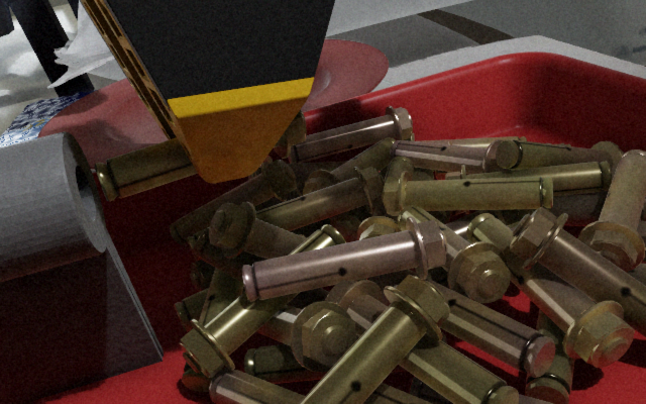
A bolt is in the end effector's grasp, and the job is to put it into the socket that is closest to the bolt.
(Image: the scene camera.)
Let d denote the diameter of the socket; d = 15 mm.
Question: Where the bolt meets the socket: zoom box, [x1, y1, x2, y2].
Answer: [40, 110, 200, 270]
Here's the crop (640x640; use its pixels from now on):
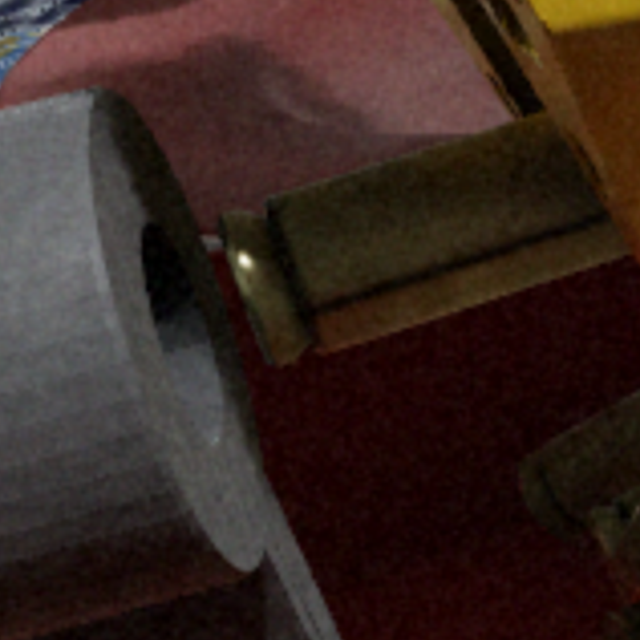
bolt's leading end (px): [240, 293]
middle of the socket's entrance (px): [183, 331]
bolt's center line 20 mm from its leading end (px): [527, 201]
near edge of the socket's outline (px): [158, 338]
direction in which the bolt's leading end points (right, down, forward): [-0.89, 0.33, -0.31]
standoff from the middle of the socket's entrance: 3 mm
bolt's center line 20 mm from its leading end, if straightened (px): [534, 217]
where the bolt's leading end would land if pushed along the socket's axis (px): [189, 307]
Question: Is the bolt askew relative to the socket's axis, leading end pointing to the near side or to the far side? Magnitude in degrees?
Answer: near side, 11.0 degrees
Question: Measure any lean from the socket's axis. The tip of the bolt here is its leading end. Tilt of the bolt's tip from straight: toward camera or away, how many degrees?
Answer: Toward, 11.0°
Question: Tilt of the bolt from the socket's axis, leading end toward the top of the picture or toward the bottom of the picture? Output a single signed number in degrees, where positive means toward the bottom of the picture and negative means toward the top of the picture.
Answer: 3.3
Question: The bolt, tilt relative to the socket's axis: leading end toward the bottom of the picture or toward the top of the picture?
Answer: down
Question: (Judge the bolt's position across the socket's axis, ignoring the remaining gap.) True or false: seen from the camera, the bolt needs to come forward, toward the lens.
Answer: True
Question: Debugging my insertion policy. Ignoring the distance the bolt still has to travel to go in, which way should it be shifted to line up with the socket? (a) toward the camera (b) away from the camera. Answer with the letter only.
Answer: a
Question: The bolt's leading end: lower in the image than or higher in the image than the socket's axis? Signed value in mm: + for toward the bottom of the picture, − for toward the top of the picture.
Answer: -1
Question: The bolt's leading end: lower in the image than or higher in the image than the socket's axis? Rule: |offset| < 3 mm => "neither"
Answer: neither
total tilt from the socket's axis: 11.4 degrees
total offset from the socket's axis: 4 mm
